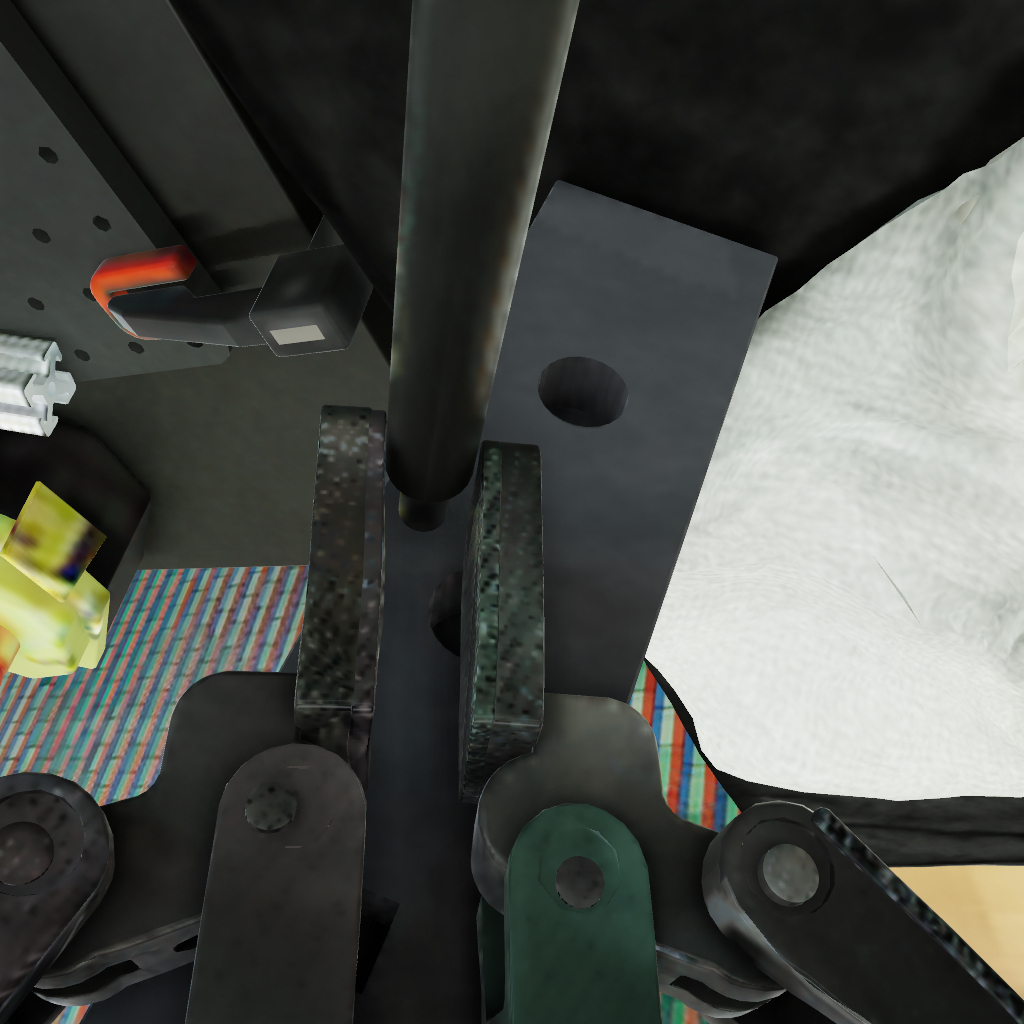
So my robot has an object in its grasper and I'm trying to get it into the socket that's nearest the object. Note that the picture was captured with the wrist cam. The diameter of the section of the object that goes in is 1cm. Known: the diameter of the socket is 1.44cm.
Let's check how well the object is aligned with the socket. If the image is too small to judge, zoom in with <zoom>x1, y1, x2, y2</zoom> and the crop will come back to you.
<zoom>140, 190, 620, 670</zoom>
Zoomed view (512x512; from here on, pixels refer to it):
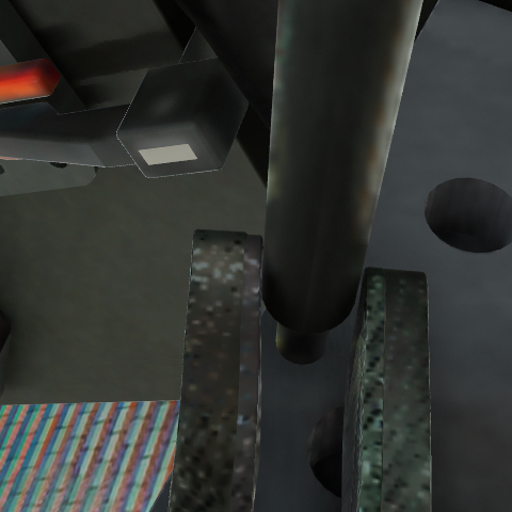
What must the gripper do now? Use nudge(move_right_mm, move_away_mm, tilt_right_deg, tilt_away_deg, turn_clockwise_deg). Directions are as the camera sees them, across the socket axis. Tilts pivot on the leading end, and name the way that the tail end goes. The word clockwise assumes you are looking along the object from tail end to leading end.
nudge(9.7, -5.4, -1, 9, 0)
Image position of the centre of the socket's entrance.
[365, 451]
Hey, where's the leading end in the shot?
[301, 341]
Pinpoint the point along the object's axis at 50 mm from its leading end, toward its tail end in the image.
[341, 66]
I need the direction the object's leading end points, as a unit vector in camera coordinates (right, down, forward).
[-0.14, 0.42, 0.90]
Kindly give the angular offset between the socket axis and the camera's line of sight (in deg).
29 degrees
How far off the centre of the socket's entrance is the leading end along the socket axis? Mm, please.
14 mm
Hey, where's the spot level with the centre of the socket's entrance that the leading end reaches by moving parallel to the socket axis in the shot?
[295, 402]
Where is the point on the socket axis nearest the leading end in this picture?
[378, 393]
